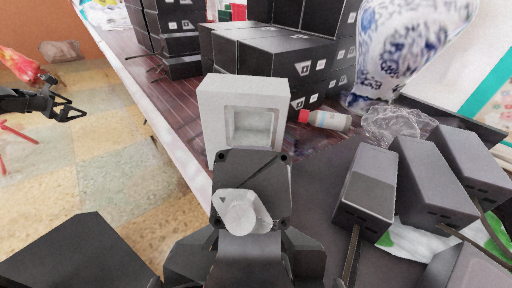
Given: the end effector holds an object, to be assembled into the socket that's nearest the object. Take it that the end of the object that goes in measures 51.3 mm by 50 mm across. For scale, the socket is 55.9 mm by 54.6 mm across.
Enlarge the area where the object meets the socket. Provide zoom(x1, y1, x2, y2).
zoom(170, 80, 310, 220)
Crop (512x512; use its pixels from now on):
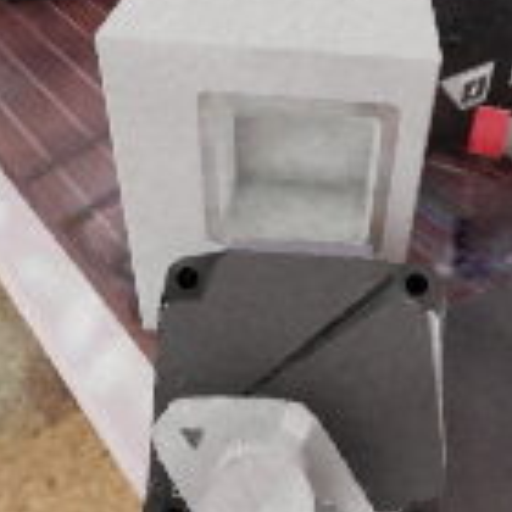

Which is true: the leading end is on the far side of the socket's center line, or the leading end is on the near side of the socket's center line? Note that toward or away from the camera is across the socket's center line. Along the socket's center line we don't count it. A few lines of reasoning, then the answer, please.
Leading end at (295, 283), socket at (295, 180)
Gap along the axis ≈ 15.0 mm
Pushed straight in, it lands at (298, 256)
Its miss has a component of 75.2 px to the far side
Scale that way ≈ 2.1 px/mm
Offset = 75.2 / 2.1 = 35.8 mm
Answer: Far side

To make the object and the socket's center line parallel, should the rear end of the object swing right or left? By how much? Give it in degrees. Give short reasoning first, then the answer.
Leading end at (295, 283)
10 mm back along its center line: (295, 304)
If it were straight, that would be at (293, 302)
The difference has a component of 2.1 px right
At about 2.77 px/mm, that's 2.1 / 2.77 = 0.8 mm
Its rear end leans asin(0.8 / 10) = 5° that way, so its leading end points left
Answer: Left, 5°

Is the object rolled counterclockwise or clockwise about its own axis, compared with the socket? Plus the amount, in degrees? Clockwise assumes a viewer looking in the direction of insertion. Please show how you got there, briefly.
Across its leading end, its midline runs from (227, 281) to (362, 285)
Matched to the socket, that would run from (227, 281) to (362, 285)
So it's rolled about 0°
Answer: 0°

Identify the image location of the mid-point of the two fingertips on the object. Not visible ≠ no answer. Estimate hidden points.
(290, 508)

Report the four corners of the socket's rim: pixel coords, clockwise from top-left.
(213, 105), (383, 118), (367, 244), (220, 233)

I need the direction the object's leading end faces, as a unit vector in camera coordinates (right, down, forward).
[0.00, -0.71, 0.71]

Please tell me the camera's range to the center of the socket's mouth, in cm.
24.4 cm

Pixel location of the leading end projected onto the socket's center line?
(291, 205)
